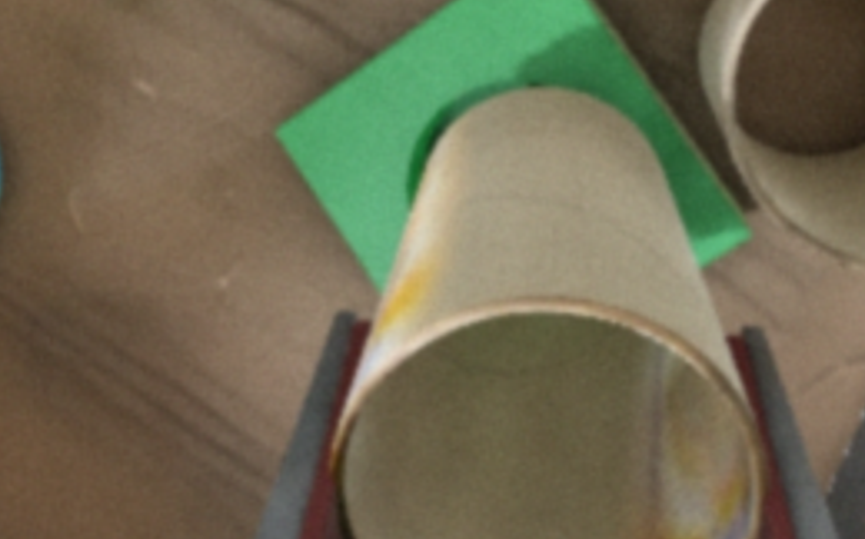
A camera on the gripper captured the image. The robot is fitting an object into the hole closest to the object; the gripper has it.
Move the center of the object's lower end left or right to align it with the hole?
Left

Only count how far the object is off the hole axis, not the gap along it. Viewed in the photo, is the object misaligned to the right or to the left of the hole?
Right

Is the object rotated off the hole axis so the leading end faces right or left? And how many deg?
Left, 8°

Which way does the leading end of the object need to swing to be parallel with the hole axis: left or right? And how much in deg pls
Right, 8°

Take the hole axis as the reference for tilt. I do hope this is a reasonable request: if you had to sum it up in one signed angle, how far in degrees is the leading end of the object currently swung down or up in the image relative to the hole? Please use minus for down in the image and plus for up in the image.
+10°

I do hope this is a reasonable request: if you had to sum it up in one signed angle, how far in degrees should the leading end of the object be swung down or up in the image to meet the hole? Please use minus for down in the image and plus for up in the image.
-10°

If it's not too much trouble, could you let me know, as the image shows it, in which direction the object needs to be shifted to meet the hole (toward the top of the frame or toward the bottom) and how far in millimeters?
Toward the bottom of the frame, 2.5 mm

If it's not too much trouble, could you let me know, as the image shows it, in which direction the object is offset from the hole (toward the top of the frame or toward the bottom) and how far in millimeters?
Toward the top of the frame, 2.5 mm

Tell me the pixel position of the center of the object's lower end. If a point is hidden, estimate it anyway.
(543, 204)

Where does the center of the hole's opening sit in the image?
(515, 192)

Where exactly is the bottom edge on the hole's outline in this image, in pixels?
(515, 303)

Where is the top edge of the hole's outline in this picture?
(515, 80)

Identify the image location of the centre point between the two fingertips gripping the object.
(545, 372)

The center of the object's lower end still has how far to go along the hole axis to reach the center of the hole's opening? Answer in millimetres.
Unclear at this size: probably 4 to 29 mm. A closer look would settle it.

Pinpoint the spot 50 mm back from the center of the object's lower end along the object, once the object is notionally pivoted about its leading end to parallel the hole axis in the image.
(506, 269)

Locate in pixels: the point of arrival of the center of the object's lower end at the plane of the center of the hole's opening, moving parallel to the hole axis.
(554, 185)
